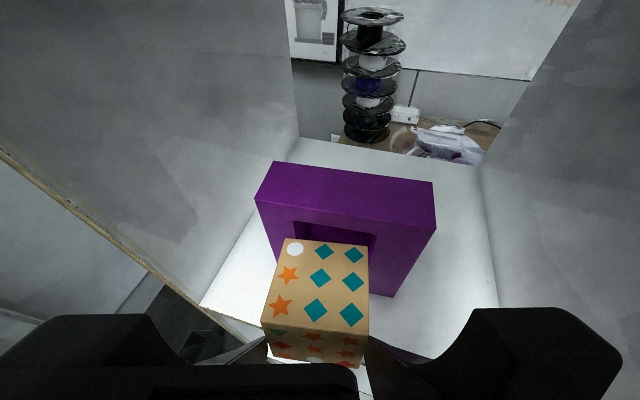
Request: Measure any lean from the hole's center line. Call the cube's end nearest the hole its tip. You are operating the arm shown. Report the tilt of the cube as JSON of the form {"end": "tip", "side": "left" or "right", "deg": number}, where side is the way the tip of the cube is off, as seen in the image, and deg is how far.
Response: {"end": "tip", "side": "left", "deg": 4}
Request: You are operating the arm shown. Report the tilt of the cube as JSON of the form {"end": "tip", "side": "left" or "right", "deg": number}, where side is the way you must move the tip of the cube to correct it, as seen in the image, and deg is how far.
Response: {"end": "tip", "side": "right", "deg": 4}
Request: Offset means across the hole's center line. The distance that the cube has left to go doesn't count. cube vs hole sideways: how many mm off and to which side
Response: 3 mm, left
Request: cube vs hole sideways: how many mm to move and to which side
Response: 3 mm, right
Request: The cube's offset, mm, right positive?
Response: -3 mm
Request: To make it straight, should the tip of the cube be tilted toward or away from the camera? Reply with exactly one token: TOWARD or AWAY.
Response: TOWARD
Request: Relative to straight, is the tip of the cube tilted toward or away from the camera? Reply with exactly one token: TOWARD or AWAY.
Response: AWAY
